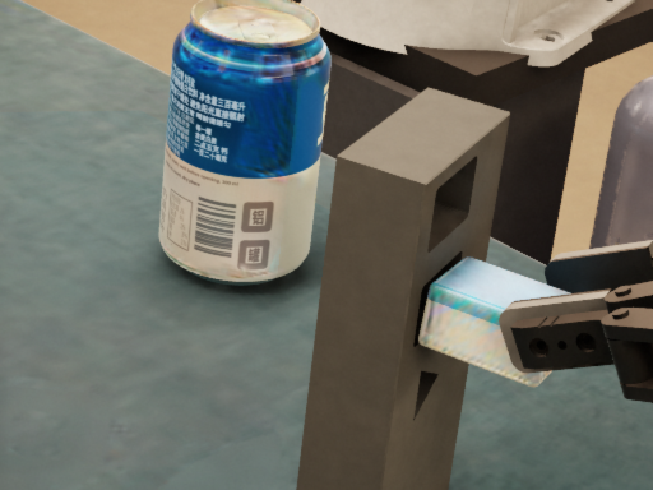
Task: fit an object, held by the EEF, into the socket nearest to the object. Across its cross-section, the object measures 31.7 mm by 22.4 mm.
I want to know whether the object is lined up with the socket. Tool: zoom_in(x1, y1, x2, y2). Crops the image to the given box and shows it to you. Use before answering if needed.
zoom_in(380, 220, 540, 380)
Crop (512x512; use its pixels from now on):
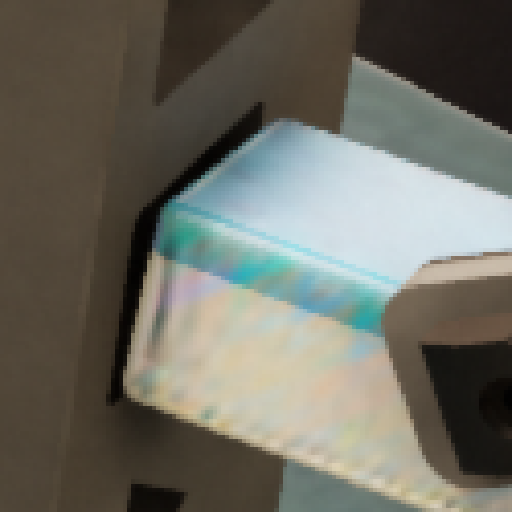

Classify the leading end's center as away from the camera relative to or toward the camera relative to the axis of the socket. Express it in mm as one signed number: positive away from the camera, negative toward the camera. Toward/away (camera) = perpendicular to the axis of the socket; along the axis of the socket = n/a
0

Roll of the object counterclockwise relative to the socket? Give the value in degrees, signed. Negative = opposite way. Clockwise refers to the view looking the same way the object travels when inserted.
-5

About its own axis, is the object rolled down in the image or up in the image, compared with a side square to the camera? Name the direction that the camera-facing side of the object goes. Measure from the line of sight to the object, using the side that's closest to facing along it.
down
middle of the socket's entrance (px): (186, 251)
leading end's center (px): (196, 251)

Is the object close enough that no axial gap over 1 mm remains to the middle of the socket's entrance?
yes
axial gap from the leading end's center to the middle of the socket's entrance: 1 mm
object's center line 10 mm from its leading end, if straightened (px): (285, 282)
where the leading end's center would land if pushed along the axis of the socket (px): (188, 249)
